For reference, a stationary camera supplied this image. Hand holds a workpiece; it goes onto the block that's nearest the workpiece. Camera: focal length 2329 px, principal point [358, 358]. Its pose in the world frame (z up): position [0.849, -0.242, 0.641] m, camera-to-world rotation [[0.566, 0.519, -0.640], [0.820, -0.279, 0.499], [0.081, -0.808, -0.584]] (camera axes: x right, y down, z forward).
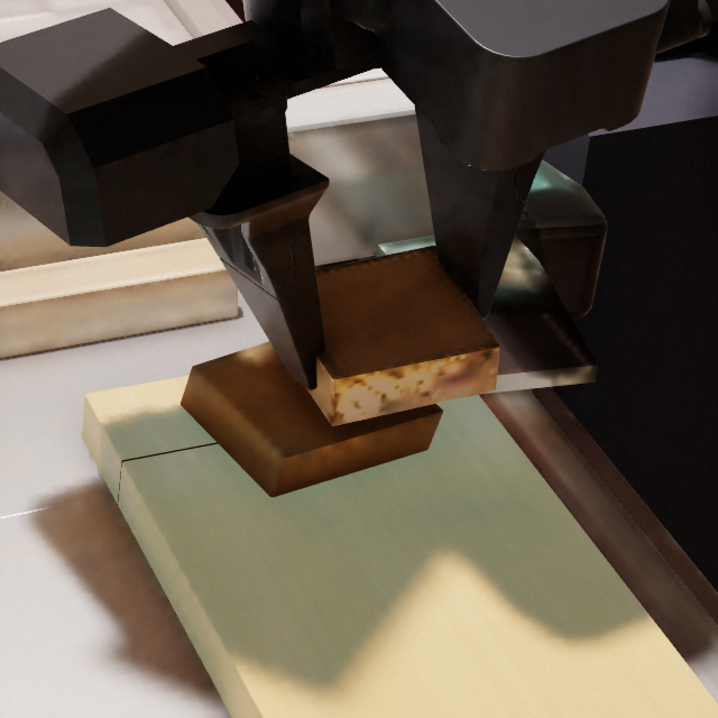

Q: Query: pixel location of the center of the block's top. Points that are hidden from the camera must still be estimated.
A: [316, 386]
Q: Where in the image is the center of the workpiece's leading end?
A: [381, 359]
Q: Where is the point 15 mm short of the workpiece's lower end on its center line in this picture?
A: [382, 310]
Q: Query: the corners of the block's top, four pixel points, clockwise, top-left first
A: [189, 363], [340, 314], [445, 409], [290, 465]
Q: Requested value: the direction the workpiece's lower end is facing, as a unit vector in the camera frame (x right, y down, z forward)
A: [-0.01, 0.80, 0.60]
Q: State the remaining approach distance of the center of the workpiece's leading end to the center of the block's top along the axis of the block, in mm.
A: 7 mm
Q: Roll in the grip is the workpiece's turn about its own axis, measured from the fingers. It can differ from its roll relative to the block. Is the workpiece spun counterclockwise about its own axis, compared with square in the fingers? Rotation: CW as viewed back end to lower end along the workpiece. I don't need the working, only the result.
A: No
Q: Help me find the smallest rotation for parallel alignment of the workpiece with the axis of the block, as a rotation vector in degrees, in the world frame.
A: [-4, 1, 0]
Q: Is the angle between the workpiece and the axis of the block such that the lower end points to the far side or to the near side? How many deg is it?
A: Far side, 1°
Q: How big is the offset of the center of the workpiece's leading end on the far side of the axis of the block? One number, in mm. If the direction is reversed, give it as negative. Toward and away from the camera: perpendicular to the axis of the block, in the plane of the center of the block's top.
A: +4
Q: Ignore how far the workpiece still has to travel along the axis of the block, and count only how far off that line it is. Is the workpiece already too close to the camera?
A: No
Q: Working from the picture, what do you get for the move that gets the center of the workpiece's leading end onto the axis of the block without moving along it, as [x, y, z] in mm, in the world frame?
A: [-6.1, -14.8, 0.0]
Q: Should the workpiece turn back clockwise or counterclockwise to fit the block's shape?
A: counterclockwise
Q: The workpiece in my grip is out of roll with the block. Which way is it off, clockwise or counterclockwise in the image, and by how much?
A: Clockwise, by 15°.
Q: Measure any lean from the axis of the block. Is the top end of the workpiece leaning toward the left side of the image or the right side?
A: Left side
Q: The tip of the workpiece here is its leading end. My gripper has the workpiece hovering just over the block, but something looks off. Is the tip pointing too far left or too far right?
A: Too far right.
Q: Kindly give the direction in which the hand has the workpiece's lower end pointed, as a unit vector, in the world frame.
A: [0.02, 0.07, -1.00]
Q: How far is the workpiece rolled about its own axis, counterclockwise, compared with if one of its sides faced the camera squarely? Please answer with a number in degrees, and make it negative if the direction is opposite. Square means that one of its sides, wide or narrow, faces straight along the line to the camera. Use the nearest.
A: +20
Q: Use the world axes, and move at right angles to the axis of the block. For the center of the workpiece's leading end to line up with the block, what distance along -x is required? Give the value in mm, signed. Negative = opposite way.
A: +6
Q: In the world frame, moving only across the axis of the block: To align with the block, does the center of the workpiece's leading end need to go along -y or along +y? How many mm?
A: -y, 15 mm
